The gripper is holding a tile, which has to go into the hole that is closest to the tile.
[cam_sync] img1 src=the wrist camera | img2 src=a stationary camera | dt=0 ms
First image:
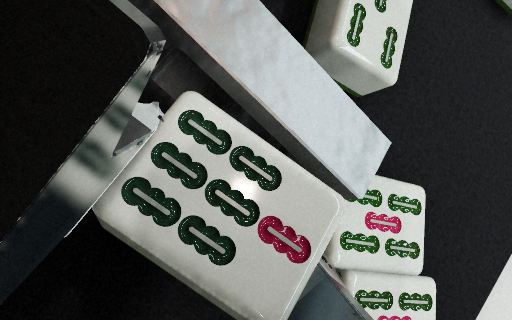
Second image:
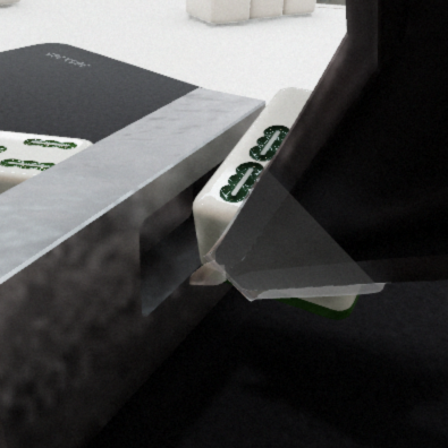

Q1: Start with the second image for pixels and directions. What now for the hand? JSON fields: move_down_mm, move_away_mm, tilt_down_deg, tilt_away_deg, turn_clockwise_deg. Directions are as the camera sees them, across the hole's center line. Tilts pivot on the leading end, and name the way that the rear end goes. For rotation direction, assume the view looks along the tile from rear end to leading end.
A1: {"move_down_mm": 13.3, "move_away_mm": -2.4, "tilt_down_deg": -1, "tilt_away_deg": 0, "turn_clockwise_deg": 16}
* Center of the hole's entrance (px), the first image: [227, 123]
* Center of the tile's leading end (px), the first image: [259, 156]
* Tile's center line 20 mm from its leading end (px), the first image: [212, 224]
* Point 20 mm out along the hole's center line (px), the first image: [183, 183]
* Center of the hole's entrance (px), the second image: [197, 226]
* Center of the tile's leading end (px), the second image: [240, 176]
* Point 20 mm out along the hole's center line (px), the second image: [279, 250]
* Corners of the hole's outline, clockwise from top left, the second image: [138, 223], [244, 144], [239, 228], [142, 321]
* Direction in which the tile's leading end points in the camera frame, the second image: [-0.87, -0.30, 0.39]
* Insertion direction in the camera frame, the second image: [-0.87, -0.29, 0.40]
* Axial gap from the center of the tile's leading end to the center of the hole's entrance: 6 mm
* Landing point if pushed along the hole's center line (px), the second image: [217, 170]
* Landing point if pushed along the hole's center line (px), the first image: [271, 138]
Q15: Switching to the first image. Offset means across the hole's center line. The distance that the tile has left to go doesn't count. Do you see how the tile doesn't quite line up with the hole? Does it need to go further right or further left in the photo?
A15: It needs to go further left.
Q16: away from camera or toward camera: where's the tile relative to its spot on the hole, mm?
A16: toward camera, 7 mm
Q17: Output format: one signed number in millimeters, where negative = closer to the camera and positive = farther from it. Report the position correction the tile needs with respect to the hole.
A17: 7
